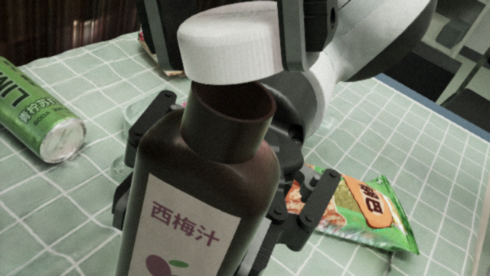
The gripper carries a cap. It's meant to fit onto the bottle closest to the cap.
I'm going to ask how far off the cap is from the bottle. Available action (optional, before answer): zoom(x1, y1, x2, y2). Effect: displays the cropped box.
zoom(160, 0, 340, 180)
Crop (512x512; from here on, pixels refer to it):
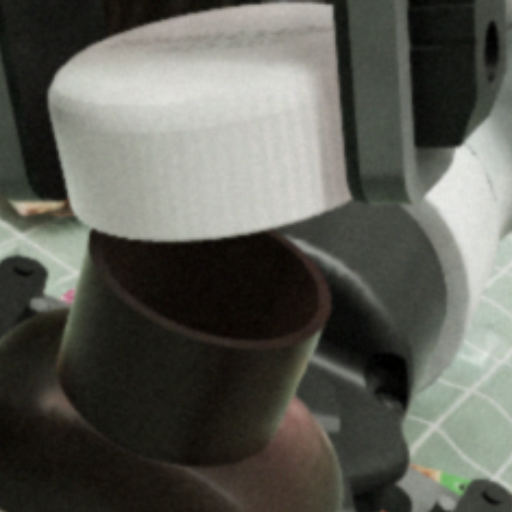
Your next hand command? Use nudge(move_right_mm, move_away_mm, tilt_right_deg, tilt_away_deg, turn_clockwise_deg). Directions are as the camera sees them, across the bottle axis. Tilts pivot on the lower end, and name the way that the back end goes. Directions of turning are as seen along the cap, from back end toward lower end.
nudge(1.4, 2.4, 27, -5, 0)
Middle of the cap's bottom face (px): x=232, y=173
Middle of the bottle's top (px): x=212, y=267
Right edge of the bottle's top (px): x=332, y=308
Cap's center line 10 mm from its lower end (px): x=219, y=96
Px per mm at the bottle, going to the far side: 3.9
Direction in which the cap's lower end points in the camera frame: [0.16, 0.85, 0.50]
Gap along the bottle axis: 15.8 mm
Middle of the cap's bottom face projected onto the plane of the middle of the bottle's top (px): x=199, y=273
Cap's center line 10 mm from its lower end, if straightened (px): x=256, y=103
